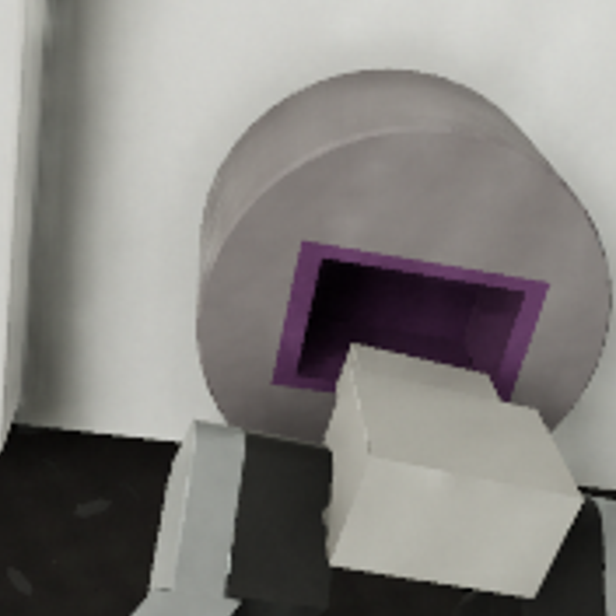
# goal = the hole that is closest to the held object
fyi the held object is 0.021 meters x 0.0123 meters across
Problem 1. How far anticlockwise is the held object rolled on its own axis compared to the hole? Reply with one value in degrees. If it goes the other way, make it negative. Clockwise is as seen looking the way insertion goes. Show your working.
Across its leading end, its midline runs from (340, 374) to (476, 404)
Matched to the hole, that would run from (339, 380) to (478, 398)
So it's rolled about 5° clockwise
=> -5

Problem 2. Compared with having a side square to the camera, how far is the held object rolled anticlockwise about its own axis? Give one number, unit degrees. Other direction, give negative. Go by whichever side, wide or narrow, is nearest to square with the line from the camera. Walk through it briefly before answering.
Across its leading end, its midline runs from (340, 374) to (476, 404)
Square to the camera, that would run from (340, 412) to (479, 366)
So it's rolled about 35° clockwise
=> -35

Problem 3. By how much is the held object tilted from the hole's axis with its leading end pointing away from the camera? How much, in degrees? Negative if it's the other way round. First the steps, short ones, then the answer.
If it were straight, the held object would be seen about 33° from end-on
It's seen about 32° from end-on
Its back end leans 33 - 32 = 1° nearer to the camera, so its leading end points further from the camera
=> 1

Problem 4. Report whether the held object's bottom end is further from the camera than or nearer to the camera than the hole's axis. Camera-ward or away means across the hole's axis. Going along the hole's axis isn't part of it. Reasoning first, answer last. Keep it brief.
Leading end at (409, 389), hole at (409, 334)
Gap along the axis ≈ 3.0 mm
Pushed straight in, it lands at (405, 376)
Its miss has a component of 38.8 px further from the camera
Scale that way ≈ 7.48 px/mm
Offset = 38.8 / 7.48 = 5.2 mm
=> further

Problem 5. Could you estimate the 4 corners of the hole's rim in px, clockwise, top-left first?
(321, 257), (525, 291), (488, 402), (295, 375)

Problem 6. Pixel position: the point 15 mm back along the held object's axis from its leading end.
(435, 464)

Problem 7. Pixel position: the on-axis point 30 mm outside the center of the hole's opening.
(463, 493)

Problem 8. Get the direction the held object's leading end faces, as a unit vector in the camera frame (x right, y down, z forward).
[-0.16, -0.50, 0.85]
